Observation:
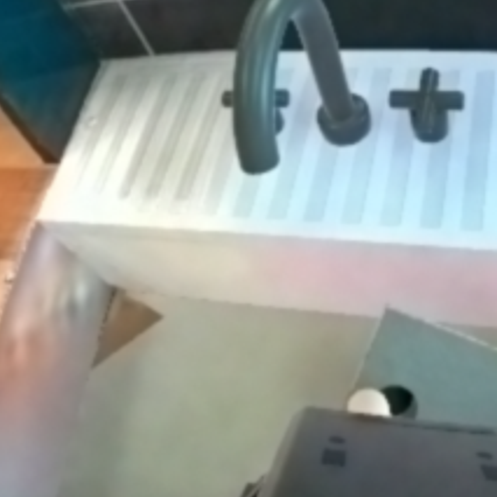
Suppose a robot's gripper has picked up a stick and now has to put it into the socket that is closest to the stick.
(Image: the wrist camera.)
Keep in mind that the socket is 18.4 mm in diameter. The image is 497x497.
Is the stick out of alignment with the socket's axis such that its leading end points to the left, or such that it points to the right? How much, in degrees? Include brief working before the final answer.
Leading end at (368,408)
10 mm back along its center line: (368,413)
If it were straight, that would be at (368,414)
The difference has a component of 0.3 px to the right
At about 2.83 px/mm, that's 0.3 / 2.83 = 0.1 mm
Its back end leans asin(0.1 / 10) = 1° that way, so its leading end points to the left
So: Left, 1°

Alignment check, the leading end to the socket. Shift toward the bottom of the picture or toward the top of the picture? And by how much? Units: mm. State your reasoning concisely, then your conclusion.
Leading end at (368,408), socket at (394,407)
Gap along the axis ≈ 18.2 mm
Pushed straight in, it lands at (367,399)
Its miss has a component of 8.2 px toward the top of the picture
Scale that way ≈ 2.45 px/mm
Offset = 8.2 / 2.45 = 3.3 mm
So: Down, 3.3 mm
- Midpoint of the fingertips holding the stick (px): (369,489)
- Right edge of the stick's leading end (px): (388,408)
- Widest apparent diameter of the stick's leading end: 41 px
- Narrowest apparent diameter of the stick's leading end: 39 px
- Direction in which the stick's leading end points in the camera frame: [-0.05, 0.06, 1.00]
